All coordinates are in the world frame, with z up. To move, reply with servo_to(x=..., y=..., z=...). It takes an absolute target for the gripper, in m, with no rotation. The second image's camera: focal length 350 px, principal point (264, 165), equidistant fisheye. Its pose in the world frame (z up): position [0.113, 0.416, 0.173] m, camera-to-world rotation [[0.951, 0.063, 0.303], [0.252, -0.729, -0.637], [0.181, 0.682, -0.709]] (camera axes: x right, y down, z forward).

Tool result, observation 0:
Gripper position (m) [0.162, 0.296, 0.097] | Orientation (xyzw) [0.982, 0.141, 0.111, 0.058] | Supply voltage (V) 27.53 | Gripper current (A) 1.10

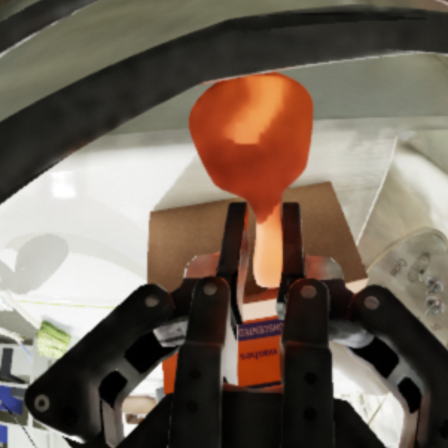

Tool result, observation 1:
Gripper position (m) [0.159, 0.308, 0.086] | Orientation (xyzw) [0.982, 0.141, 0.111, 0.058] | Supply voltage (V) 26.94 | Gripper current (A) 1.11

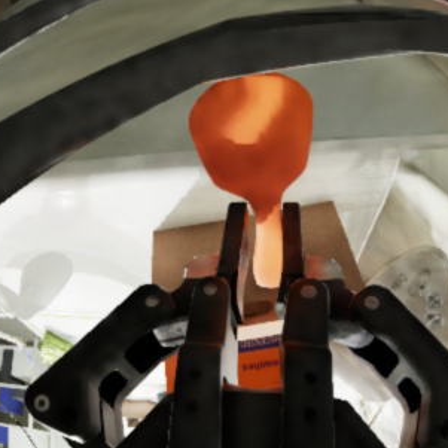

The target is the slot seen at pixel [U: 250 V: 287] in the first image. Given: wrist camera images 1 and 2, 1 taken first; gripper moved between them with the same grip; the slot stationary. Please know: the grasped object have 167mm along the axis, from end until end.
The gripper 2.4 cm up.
servo_to(x=0.159, y=0.308, z=0.110)
